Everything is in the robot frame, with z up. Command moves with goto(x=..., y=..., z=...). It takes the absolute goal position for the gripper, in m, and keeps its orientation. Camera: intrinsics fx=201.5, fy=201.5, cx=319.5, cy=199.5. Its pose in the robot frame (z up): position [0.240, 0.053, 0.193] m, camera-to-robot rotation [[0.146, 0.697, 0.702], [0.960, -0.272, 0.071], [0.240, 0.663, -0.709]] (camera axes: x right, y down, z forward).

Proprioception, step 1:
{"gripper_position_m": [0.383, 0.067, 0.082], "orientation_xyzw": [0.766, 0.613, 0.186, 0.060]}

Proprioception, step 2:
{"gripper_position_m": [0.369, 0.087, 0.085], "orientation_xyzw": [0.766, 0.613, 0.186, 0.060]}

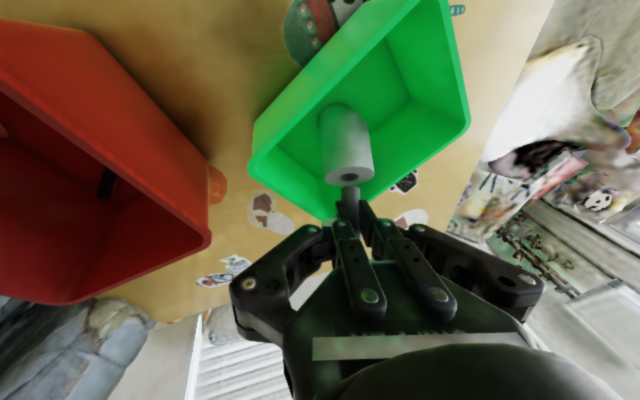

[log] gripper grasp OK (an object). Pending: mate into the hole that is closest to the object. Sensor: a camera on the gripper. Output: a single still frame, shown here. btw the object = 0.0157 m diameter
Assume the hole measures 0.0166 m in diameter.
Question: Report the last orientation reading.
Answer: [0.766, 0.613, 0.186, 0.060]
